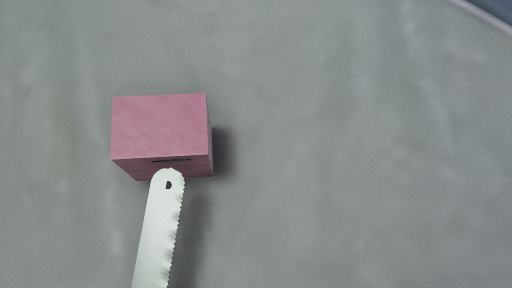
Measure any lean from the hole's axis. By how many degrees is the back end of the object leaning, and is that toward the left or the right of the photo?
10°, toward the left.
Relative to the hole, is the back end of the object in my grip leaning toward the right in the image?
No
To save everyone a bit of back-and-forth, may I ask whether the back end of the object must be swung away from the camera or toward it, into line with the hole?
Toward
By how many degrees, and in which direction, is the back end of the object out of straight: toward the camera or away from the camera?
8°, away from the camera
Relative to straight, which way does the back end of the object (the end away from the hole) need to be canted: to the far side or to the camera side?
Camera side
